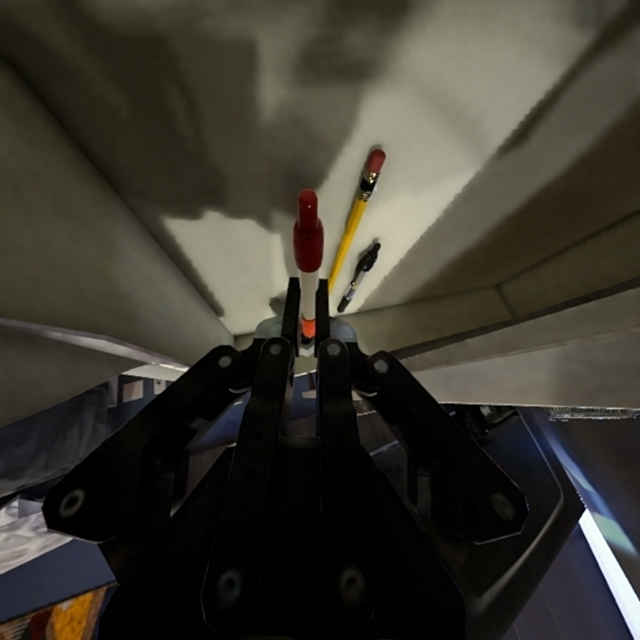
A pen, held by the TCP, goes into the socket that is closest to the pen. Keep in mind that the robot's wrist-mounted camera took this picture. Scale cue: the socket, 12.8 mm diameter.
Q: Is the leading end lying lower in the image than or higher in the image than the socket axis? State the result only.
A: higher

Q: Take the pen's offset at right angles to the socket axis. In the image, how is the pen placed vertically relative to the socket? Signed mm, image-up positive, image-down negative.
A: +2.2 mm

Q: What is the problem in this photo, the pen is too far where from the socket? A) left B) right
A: B

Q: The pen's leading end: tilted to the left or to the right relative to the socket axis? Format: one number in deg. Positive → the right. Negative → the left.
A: 0.1

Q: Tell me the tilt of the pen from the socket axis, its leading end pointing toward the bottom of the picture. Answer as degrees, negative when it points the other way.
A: 0.9

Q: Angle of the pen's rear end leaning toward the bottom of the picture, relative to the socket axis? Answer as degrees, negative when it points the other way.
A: -0.9

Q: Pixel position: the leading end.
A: [309, 335]

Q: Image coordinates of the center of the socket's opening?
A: [305, 338]

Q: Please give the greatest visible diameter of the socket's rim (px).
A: 13 px

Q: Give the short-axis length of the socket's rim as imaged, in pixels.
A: 13 px

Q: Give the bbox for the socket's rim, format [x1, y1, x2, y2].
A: [298, 332, 311, 344]

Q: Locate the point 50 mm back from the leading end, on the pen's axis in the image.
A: [309, 317]

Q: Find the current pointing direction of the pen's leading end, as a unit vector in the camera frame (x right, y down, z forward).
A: [-0.05, 0.34, 0.94]

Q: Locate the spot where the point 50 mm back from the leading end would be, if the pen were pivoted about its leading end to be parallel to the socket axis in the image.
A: [309, 318]

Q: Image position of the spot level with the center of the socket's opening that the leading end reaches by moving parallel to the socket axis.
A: [309, 336]
